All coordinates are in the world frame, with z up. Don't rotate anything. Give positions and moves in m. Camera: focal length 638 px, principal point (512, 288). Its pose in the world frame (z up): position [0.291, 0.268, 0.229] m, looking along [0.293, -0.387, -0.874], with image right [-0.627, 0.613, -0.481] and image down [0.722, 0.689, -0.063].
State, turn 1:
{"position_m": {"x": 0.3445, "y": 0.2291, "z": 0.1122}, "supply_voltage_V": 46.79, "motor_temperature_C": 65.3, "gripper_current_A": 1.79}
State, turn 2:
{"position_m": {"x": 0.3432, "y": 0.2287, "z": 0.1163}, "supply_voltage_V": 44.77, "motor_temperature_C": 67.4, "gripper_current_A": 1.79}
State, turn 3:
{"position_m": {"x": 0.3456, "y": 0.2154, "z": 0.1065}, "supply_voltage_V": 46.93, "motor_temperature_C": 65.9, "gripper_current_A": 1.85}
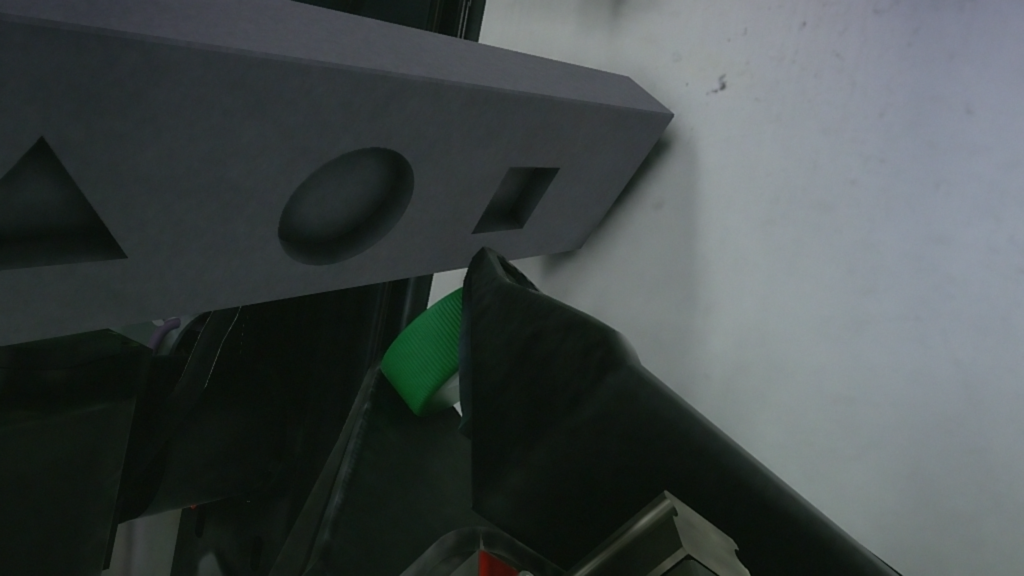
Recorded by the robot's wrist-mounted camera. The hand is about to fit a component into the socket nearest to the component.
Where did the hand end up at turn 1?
{"x": 0.3445, "y": 0.2291, "z": 0.1122}

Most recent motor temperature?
65.9 C

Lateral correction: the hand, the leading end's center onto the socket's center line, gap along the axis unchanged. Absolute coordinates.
{"x": 0.3430, "y": 0.2154, "z": 0.1102}
